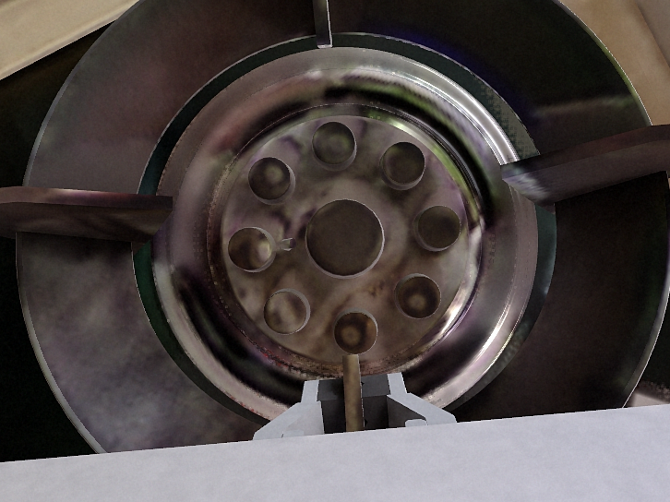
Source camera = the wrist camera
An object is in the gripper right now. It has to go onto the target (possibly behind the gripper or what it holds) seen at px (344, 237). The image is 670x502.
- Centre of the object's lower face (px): (343, 232)
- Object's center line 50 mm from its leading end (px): (336, 192)
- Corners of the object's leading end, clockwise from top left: (325, 21), (590, 209), (366, 497), (100, 254)
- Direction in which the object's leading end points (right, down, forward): [0.04, 0.22, 0.98]
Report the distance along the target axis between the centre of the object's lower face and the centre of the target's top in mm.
Can't tell exactly from nearly end-on: about 25 to 52 mm. A side view would settle it.
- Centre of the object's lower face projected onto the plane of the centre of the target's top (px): (343, 237)
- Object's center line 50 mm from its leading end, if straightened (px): (342, 221)
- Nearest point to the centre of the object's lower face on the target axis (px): (344, 231)
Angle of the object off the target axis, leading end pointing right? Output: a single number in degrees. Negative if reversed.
2
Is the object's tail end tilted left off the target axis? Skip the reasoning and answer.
Yes
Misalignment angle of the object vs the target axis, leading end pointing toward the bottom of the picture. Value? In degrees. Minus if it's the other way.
12
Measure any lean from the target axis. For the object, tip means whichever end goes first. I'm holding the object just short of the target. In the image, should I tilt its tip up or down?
Up
